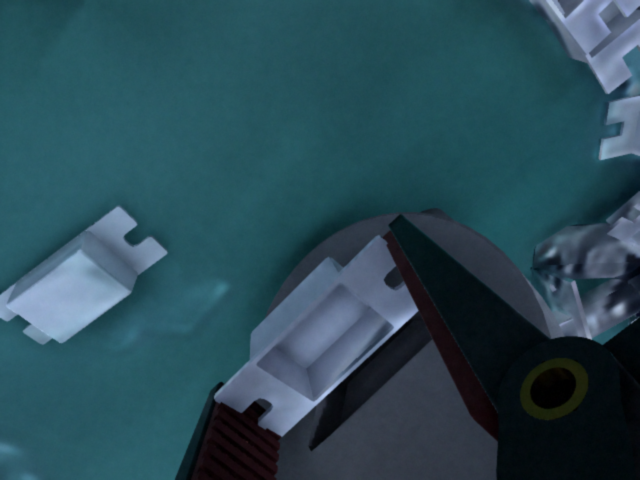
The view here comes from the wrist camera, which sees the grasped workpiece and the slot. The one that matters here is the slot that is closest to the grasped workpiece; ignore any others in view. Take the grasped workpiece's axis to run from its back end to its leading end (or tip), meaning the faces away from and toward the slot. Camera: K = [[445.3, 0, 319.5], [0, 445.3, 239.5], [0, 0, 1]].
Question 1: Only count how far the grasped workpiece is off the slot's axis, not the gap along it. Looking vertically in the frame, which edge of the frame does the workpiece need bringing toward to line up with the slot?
The bottom edge

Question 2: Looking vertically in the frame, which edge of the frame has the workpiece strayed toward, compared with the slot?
The top edge

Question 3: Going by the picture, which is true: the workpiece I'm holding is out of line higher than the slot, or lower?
higher

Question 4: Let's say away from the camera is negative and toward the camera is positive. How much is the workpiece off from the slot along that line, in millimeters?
-1.6 mm

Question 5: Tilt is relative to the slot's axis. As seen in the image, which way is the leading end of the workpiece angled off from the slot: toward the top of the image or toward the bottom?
bottom

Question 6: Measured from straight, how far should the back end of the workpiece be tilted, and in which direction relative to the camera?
21°, toward the camera
